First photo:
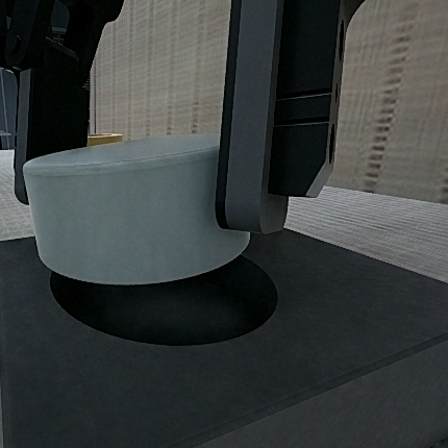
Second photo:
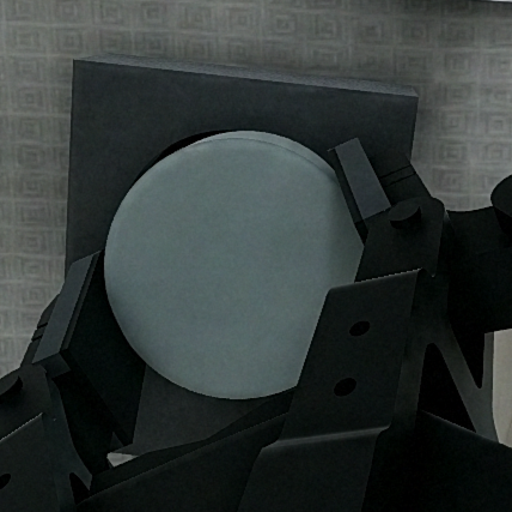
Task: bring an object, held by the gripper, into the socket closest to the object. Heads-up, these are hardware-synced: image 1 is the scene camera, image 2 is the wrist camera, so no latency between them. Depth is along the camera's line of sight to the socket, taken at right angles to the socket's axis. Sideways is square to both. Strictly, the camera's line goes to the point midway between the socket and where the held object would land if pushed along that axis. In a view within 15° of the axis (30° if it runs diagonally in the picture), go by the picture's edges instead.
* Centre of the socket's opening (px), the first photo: (156, 271)
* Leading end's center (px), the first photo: (138, 233)
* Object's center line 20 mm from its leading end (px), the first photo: (130, 156)
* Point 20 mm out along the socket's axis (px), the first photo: (158, 194)
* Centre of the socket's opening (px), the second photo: (230, 242)
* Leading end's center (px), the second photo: (247, 246)
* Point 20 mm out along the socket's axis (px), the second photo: (215, 272)
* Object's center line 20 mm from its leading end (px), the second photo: (237, 269)
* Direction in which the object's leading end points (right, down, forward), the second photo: [0.01, -0.10, 1.00]
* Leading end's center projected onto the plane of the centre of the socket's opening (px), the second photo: (252, 235)
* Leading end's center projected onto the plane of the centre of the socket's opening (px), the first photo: (138, 265)

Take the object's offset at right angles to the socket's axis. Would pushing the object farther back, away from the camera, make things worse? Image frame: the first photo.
Yes

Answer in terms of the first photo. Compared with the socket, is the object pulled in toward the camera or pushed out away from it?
Pushed out

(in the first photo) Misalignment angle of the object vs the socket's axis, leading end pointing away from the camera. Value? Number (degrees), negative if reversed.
1

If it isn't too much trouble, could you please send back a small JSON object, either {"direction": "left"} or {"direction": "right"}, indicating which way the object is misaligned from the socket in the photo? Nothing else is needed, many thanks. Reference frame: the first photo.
{"direction": "left"}

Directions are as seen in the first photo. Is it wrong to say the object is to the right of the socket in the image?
Yes

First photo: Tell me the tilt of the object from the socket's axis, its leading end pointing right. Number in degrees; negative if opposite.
6

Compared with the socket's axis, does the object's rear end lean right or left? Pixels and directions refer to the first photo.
Left

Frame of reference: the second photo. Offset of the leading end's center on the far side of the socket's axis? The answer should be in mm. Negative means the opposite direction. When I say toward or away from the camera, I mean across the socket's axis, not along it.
-4.1
